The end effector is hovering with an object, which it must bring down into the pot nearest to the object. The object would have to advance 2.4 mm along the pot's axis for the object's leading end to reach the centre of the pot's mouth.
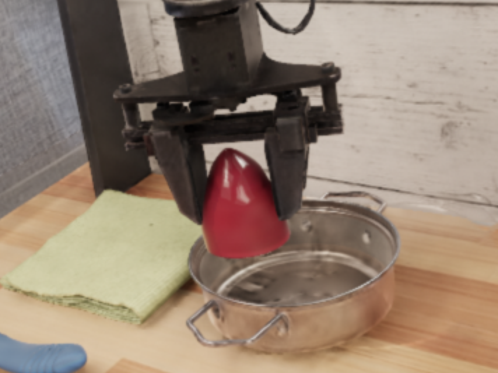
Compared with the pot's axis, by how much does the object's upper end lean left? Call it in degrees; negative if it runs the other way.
-1

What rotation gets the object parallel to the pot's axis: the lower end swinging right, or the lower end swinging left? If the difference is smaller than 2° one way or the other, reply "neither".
neither

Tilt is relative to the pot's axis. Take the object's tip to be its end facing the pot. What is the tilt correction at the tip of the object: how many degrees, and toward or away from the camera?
4° away from the camera

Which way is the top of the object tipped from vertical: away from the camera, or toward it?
away

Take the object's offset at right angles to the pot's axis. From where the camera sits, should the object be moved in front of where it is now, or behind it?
in front

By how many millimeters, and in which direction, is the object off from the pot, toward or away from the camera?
10 mm away from the camera

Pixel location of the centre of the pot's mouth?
[290, 248]

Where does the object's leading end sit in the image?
[247, 239]

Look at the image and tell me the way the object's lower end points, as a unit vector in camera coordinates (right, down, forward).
[0.19, 0.92, 0.34]

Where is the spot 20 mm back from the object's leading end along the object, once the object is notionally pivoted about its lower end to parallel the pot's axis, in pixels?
[241, 202]

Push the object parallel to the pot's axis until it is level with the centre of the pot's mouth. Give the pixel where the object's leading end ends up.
[248, 244]

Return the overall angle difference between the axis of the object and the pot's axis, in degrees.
4
